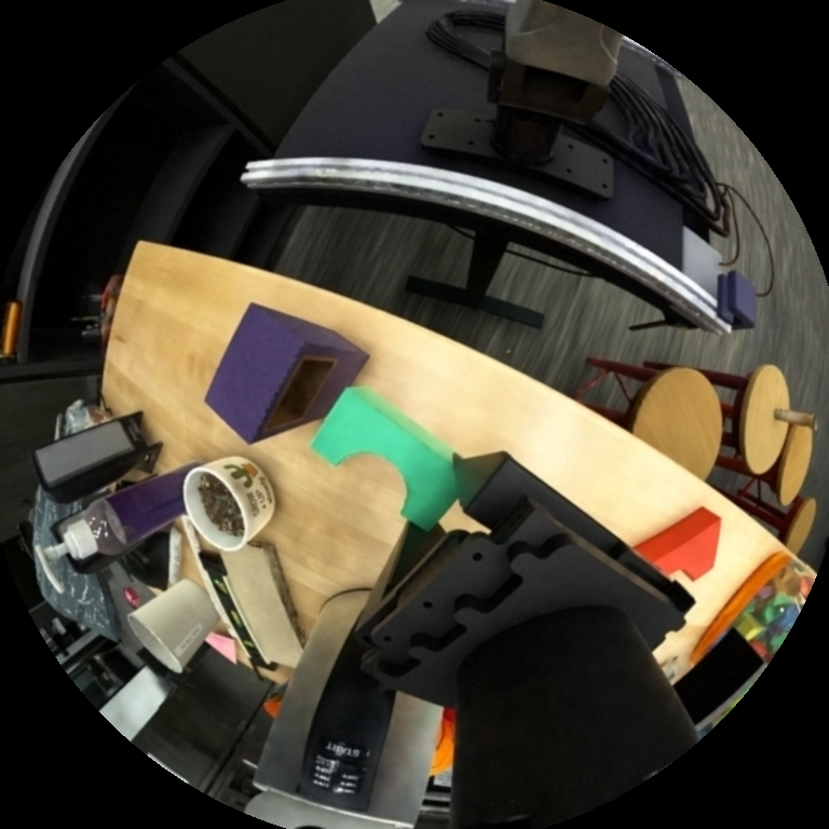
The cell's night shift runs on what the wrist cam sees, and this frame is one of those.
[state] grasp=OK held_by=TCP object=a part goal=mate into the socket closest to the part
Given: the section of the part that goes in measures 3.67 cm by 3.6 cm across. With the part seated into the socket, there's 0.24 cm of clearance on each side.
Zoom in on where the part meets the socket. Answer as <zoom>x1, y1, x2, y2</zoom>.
<zoom>210, 260, 530, 580</zoom>
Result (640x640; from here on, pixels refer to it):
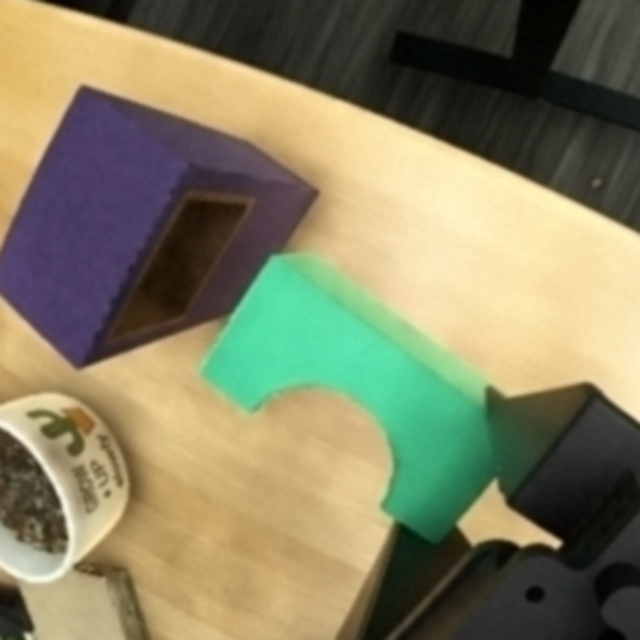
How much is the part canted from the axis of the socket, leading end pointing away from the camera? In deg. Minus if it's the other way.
0
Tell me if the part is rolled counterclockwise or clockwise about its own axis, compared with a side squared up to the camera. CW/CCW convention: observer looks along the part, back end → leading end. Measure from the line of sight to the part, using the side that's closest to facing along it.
Counterclockwise
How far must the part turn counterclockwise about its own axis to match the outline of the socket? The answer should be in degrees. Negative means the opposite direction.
1
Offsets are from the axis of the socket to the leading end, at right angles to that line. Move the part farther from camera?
No
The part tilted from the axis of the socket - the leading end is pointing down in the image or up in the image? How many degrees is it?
0°
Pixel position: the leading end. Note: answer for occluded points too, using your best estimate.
(257, 307)
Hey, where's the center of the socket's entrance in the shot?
(184, 265)
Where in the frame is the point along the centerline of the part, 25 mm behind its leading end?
(330, 362)
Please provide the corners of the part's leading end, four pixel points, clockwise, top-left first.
(272, 253), (312, 251), (247, 349), (196, 373)
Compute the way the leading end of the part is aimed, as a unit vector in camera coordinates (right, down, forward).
[-0.81, -0.59, 0.02]
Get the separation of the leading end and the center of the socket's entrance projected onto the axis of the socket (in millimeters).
23.2
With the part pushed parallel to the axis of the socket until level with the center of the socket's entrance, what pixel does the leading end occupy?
(194, 258)
